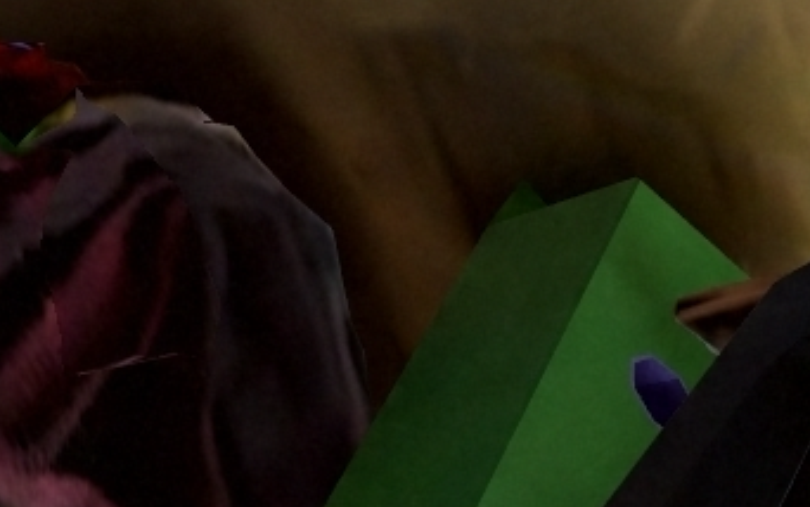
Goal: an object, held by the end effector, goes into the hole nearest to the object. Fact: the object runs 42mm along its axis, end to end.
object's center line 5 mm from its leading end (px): (729, 322)

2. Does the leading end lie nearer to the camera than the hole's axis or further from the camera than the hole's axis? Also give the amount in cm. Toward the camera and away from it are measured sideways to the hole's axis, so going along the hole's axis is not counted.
0.25 cm further

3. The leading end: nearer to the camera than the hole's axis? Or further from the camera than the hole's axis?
further

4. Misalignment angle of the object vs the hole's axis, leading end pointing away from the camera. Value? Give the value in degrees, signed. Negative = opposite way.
-1
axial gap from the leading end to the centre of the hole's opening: 0.17 cm
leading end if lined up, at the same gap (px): (679, 396)
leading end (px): (689, 332)
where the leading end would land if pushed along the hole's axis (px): (676, 335)
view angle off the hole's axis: 42 degrees

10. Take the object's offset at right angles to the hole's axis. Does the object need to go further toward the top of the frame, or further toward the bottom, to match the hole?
Further toward the bottom

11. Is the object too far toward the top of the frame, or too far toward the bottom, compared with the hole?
Too far toward the top
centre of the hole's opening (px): (666, 398)
